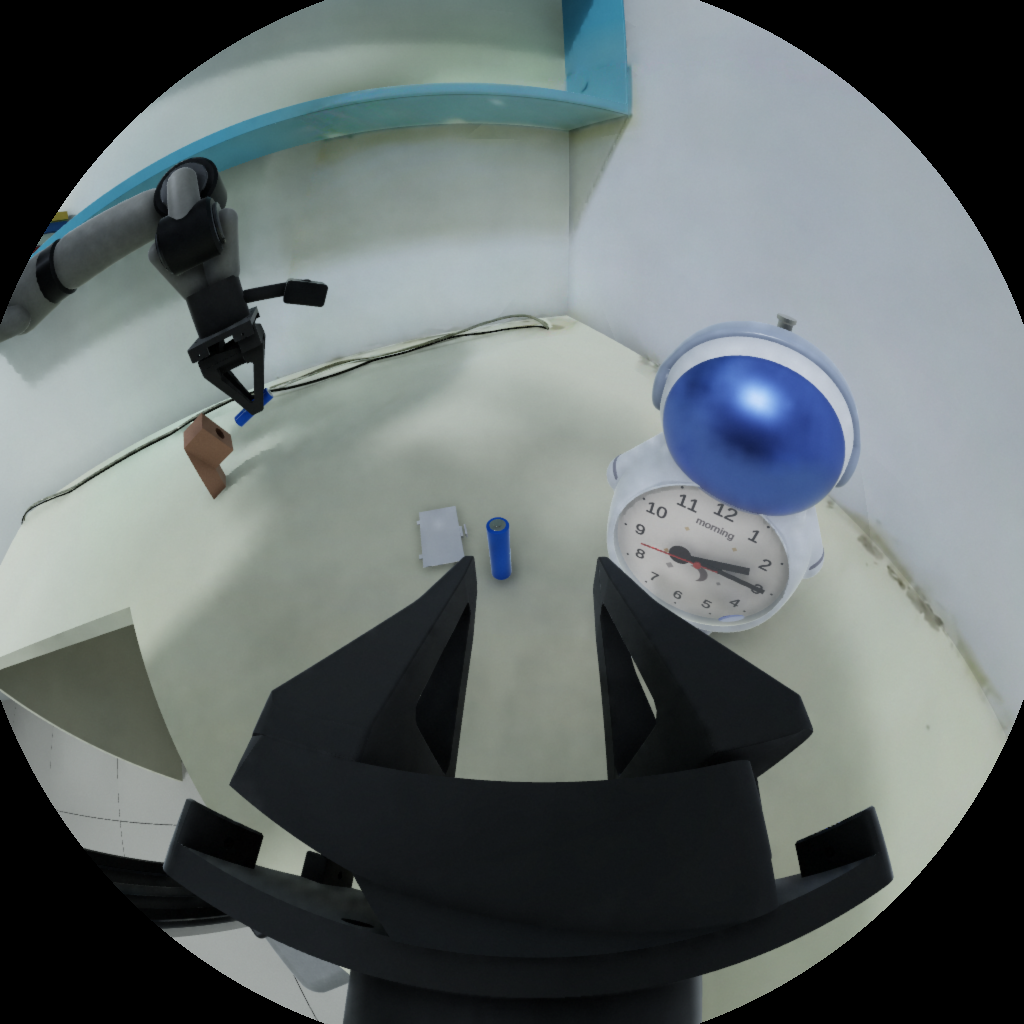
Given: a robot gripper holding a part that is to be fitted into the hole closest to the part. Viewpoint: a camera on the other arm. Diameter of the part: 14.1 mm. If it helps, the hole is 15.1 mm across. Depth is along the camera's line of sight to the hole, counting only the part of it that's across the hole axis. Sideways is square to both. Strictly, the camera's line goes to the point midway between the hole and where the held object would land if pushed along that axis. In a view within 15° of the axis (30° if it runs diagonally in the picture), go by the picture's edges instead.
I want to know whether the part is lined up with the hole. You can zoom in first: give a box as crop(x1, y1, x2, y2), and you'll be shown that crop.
crop(200, 380, 300, 480)
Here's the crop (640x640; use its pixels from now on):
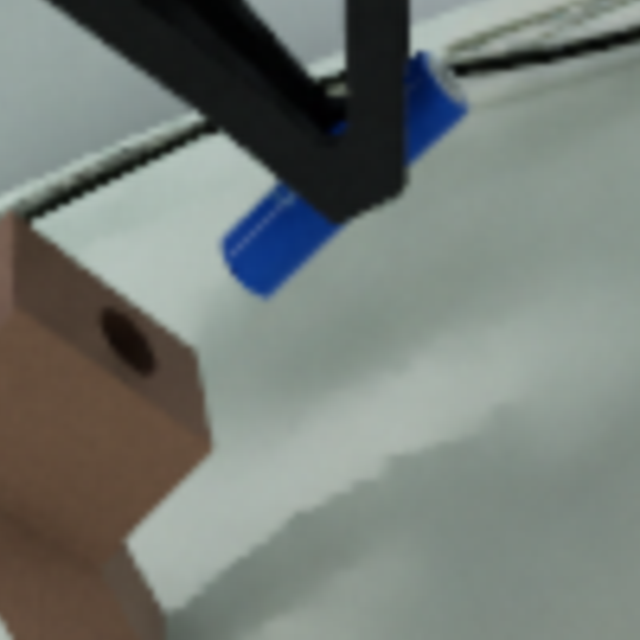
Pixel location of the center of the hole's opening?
(128, 341)
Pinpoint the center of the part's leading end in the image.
(243, 270)
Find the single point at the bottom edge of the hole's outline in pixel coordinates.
(154, 373)
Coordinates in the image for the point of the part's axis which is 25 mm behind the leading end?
(343, 174)
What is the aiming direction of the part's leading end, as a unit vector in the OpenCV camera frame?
[-0.79, 0.60, -0.09]
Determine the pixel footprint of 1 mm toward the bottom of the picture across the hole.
5.4
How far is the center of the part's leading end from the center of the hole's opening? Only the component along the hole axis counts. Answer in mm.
26 mm
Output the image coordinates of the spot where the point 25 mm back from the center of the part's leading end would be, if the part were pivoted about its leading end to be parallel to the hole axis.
(344, 175)
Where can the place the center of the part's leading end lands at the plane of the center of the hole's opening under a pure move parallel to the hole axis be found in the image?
(145, 367)
